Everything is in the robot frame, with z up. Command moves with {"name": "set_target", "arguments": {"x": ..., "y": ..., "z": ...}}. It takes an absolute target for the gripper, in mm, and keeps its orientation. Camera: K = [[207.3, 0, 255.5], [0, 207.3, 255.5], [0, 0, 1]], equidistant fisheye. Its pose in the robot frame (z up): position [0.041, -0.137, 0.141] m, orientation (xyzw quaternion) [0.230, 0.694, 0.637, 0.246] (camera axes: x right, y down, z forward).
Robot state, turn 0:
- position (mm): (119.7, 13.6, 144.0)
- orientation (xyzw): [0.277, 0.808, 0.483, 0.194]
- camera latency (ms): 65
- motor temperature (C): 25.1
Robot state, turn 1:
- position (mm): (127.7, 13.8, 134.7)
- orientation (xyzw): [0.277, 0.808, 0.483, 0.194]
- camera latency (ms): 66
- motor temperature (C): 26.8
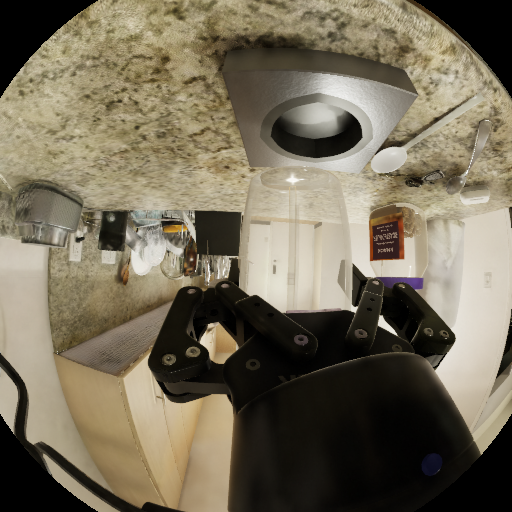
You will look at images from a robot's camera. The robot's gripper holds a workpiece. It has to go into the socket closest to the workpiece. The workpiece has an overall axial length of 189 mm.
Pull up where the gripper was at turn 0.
(119.7, 13.6, 144.0)
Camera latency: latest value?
66 ms
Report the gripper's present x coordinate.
127.7
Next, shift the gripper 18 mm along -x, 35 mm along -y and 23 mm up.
{"name": "set_target", "arguments": {"x": 109.7, "y": -21.2, "z": 157.7}}
